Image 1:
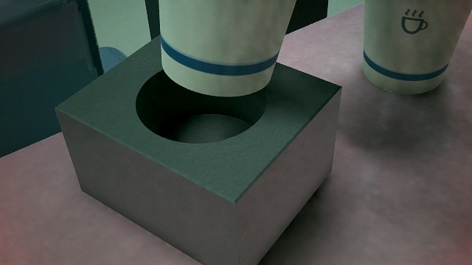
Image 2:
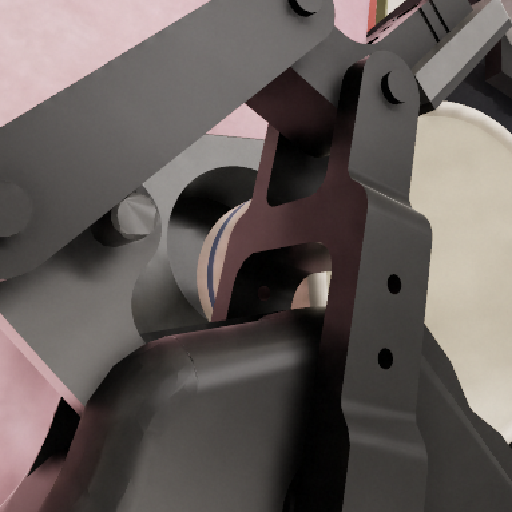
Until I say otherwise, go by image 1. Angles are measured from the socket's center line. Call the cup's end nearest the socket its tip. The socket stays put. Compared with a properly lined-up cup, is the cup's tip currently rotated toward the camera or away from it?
The tip is rotated 6° toward the camera.
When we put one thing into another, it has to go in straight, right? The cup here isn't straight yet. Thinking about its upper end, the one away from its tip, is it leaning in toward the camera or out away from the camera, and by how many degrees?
Out away from the camera, 6 degrees.
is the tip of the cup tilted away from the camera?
no
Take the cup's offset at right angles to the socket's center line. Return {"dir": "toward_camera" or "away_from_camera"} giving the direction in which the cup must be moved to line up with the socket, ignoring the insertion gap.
{"dir": "toward_camera"}
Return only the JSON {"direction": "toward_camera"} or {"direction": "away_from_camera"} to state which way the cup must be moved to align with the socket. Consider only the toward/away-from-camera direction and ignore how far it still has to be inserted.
{"direction": "toward_camera"}
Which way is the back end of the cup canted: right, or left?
It's canted right.
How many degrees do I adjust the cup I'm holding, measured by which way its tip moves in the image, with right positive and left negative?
10°
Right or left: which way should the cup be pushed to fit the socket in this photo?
It should be pushed to the left.
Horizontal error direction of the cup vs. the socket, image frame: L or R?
R
